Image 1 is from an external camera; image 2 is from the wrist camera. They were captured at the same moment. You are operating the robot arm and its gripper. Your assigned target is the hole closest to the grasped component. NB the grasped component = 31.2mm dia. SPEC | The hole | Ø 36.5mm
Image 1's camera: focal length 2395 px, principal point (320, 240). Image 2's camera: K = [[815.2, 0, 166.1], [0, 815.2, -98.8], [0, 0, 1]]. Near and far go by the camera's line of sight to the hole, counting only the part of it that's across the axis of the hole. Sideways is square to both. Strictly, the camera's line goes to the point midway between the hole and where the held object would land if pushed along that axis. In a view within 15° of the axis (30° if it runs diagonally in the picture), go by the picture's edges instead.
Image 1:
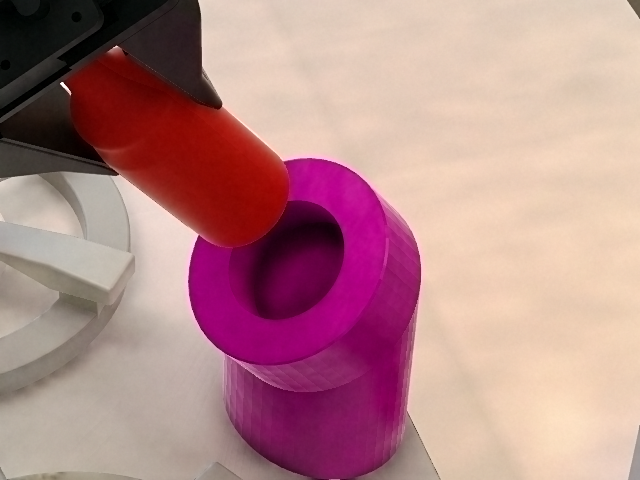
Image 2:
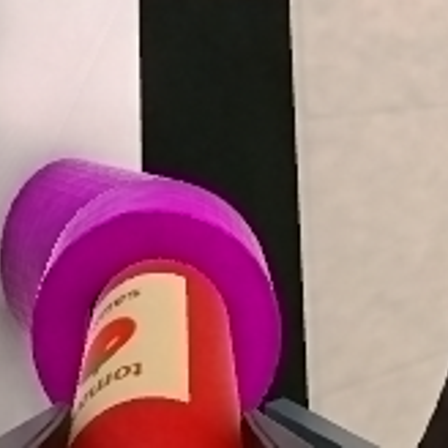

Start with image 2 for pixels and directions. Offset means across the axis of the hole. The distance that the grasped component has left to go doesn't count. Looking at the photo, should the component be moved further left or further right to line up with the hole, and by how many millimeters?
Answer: Further left, 1.0 mm
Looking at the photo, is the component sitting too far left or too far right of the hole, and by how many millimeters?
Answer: Too far right, 1.0 mm
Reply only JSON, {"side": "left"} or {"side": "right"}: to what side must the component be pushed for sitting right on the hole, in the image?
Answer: {"side": "left"}
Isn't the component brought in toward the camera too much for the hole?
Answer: Yes
